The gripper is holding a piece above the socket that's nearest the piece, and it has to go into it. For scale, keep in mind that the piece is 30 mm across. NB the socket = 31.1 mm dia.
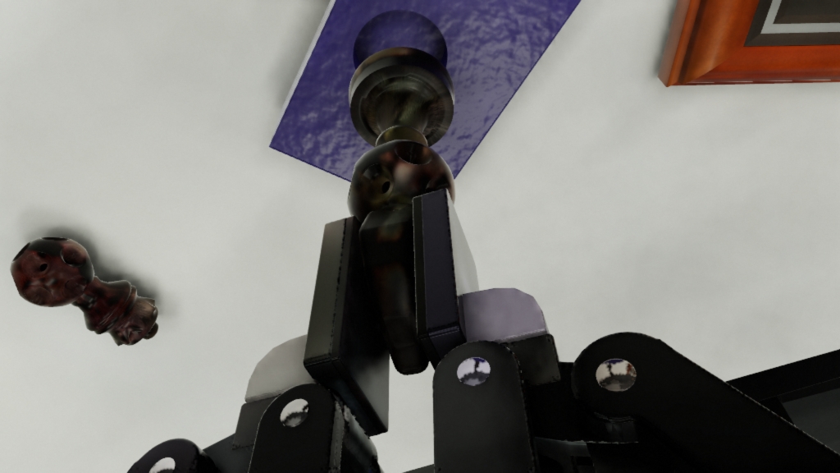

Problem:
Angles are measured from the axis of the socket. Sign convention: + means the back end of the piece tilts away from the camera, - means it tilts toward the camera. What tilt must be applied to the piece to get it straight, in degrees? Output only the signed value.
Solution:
-5
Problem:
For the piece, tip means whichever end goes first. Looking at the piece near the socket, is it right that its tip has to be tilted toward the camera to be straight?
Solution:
No
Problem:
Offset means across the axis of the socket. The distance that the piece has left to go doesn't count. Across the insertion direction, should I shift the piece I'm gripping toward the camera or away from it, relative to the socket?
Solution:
I should shift it away from the camera.
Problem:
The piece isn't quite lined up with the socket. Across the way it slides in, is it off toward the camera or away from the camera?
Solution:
toward
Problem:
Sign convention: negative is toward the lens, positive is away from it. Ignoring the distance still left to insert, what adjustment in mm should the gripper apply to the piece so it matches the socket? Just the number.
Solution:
2.0
